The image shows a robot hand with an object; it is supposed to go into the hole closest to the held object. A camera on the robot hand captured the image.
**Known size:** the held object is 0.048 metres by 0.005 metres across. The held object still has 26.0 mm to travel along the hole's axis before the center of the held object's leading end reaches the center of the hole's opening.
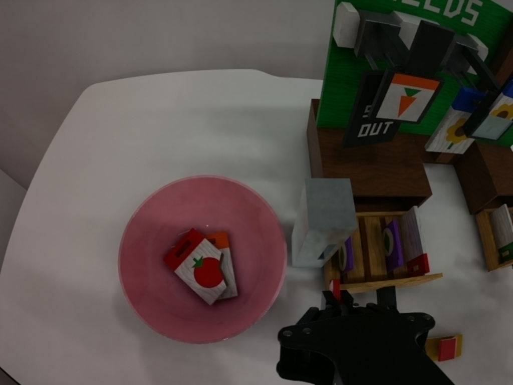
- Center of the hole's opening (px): (325, 252)
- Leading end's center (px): (333, 282)
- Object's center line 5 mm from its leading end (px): (333, 288)
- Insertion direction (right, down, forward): [0.02, -0.88, 0.47]
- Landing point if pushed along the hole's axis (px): (331, 252)
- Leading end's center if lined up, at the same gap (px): (327, 283)
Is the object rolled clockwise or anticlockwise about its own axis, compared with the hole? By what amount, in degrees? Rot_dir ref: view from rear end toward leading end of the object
Anticlockwise, 9 deg
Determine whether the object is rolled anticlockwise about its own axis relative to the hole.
Yes
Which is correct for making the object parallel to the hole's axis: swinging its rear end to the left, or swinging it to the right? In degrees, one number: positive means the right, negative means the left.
1
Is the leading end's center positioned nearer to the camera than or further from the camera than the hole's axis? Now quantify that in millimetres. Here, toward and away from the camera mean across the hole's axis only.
Can't tell exactly from this view: somewhere between 13.0 mm nearer and 2.0 mm further. I'd look again from closer, or from another side.
